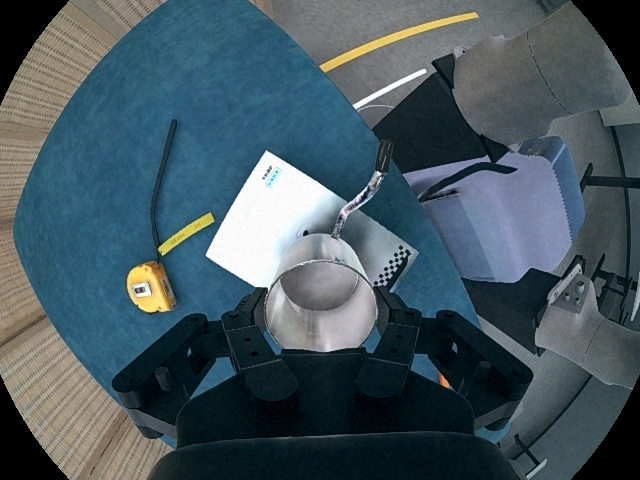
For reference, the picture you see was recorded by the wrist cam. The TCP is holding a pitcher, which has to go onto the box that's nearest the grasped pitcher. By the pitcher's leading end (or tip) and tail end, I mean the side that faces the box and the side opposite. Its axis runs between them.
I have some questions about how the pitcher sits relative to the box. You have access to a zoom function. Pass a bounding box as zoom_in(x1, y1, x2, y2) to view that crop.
zoom_in(150, 80, 500, 430)
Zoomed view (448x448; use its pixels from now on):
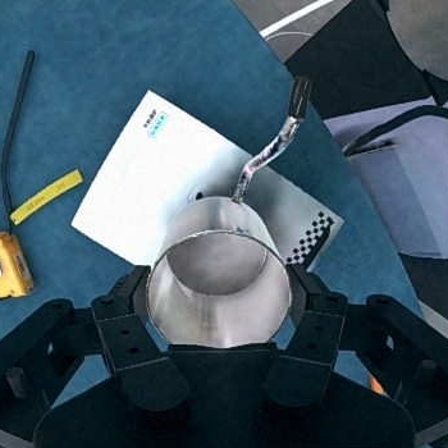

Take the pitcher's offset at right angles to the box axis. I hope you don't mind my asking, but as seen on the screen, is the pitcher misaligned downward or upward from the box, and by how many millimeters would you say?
Downward, 10.7 mm

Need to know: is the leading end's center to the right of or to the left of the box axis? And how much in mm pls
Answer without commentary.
Right, 2.3 mm

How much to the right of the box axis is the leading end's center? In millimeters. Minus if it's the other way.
2.3

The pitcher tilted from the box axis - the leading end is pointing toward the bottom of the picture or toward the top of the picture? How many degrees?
Down, 1 degree

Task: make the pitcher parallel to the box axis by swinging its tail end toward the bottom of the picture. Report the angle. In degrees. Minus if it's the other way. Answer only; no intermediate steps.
1

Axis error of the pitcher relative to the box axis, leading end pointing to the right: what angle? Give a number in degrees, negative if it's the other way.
4
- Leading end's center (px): [217, 248]
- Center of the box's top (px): [211, 224]
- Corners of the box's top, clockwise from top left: [148, 88], [345, 220], [264, 334], [70, 224]
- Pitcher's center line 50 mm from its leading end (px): [218, 276]
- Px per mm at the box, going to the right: 1.3

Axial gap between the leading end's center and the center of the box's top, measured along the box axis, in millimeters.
Can't tell exactly when looking along the axis: about 6 to 30 mm. A side view would settle it.
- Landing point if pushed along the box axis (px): [214, 237]
